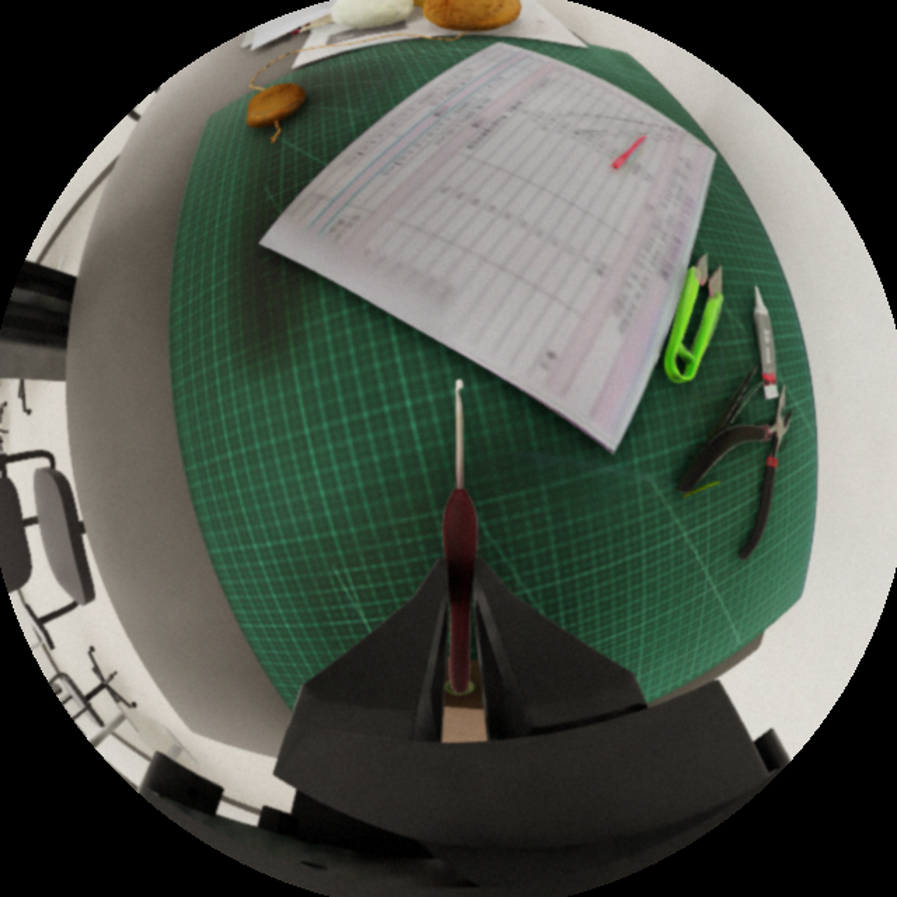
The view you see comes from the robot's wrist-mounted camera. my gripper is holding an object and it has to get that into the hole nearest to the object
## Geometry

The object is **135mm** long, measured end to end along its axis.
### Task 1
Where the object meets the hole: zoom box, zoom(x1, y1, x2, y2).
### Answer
zoom(370, 600, 520, 750)
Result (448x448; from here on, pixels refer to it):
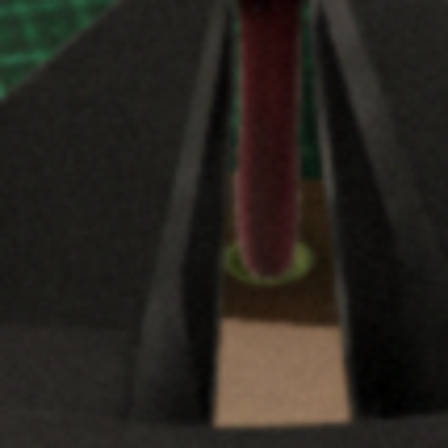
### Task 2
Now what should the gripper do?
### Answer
Swing the object's tail end 4 degrees away from the viewer, pivoting on its leading end. Move the object 5.4 mm away from the viewer. Then slide it straight in.
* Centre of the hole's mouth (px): (268, 258)
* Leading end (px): (268, 270)
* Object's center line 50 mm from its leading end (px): (269, 36)
